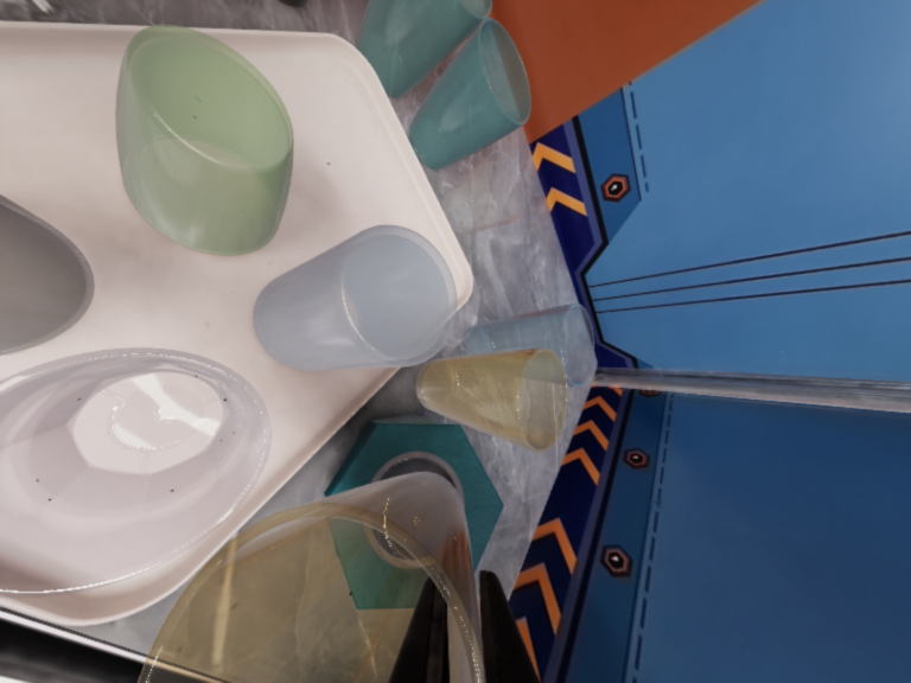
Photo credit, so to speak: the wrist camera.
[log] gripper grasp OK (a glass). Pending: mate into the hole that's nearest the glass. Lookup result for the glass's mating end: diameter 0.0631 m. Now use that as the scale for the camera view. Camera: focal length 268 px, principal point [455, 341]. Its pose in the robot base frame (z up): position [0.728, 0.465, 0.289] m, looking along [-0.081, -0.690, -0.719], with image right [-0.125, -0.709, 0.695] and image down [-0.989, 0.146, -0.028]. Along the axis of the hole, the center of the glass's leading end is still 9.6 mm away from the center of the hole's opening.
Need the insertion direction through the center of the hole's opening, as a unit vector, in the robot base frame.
[-0.45, -0.53, -0.72]
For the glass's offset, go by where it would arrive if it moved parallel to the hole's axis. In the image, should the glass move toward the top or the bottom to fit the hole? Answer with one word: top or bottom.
top
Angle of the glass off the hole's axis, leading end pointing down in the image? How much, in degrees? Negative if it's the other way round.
-6
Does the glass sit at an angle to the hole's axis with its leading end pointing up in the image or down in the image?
up
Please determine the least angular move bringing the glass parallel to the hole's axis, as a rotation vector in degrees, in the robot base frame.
[9, 1, -6]
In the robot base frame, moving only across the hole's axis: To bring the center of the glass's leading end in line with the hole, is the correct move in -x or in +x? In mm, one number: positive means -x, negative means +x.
-5.9
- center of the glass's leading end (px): [423, 516]
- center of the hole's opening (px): [414, 505]
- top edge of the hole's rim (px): [417, 457]
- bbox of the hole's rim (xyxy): [369, 457, 458, 560]
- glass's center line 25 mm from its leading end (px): [415, 529]
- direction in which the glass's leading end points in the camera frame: [0.09, 0.30, 0.95]
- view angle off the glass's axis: 19 degrees
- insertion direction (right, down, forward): [-0.07, 0.39, 0.92]
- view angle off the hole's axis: 9 degrees
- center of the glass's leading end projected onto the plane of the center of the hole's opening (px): [424, 514]
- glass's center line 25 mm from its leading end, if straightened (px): [421, 525]
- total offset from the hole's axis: 9.2 mm
